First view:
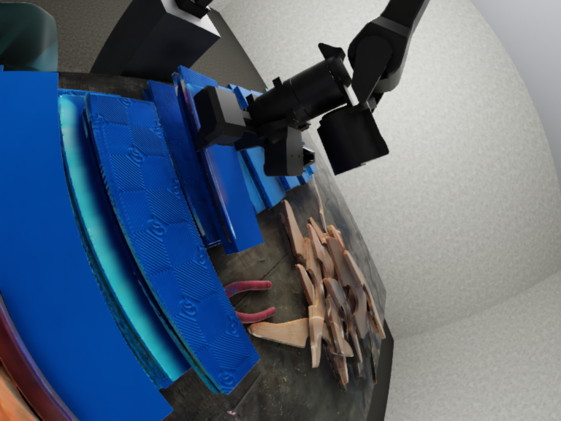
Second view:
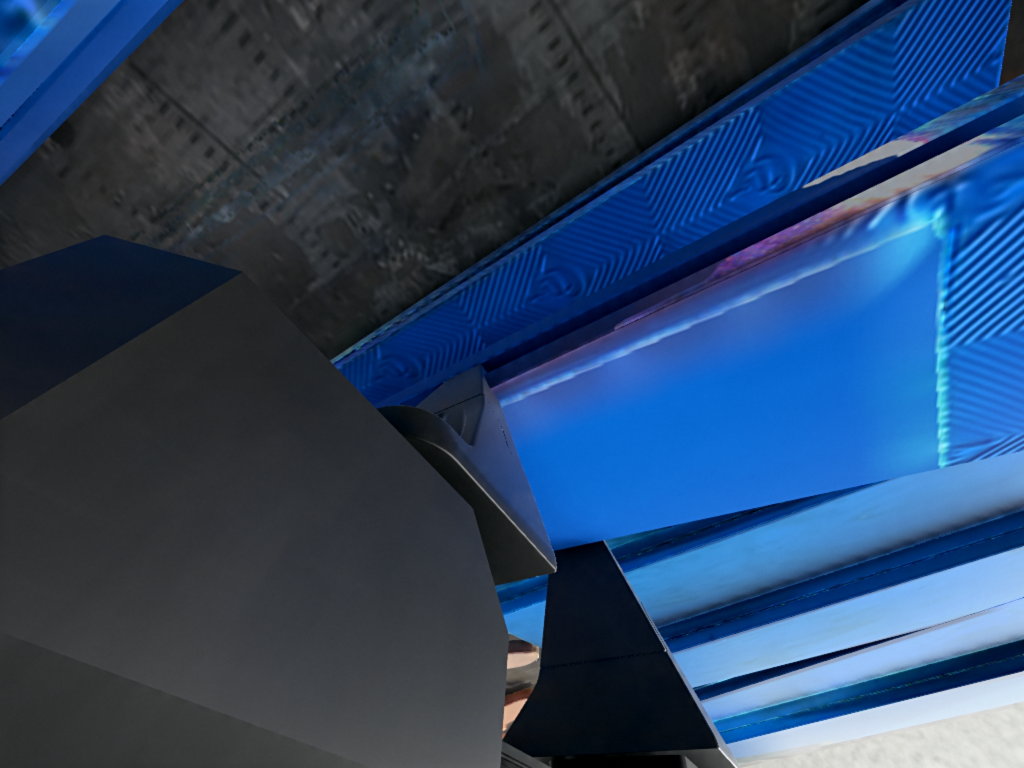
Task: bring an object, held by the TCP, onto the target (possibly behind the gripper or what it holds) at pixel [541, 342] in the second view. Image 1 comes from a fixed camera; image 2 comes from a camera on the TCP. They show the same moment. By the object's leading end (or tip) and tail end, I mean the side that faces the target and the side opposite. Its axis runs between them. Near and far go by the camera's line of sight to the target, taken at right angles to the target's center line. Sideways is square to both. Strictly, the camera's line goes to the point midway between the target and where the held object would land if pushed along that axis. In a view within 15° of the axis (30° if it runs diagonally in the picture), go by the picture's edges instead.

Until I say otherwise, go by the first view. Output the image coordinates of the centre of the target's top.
(187, 150)
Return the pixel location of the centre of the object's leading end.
(207, 156)
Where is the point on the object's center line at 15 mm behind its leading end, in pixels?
(214, 152)
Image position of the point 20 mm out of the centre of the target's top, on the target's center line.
(195, 143)
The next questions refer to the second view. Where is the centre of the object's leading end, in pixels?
(493, 431)
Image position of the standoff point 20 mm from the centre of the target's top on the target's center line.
(547, 371)
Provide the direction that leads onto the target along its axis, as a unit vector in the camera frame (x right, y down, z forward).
[-0.05, -0.56, 0.82]
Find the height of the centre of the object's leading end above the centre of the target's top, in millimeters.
24.9
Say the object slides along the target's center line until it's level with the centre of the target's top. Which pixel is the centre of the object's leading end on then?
(492, 390)
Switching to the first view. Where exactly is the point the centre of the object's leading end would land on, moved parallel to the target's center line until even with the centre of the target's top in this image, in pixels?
(197, 165)
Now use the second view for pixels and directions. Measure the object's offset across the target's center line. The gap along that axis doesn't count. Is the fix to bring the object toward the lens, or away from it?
Toward the lens, 19.4 mm.
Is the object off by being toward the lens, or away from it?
Away from the lens, 19.4 mm.
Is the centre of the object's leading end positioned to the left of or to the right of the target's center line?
left
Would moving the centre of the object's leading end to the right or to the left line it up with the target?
right
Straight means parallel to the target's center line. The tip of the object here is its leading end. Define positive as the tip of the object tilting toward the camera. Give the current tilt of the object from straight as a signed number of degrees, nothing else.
2.7
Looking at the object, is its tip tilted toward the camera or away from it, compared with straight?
toward
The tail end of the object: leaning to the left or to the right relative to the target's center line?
left
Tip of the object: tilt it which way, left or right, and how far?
6.8° to the left
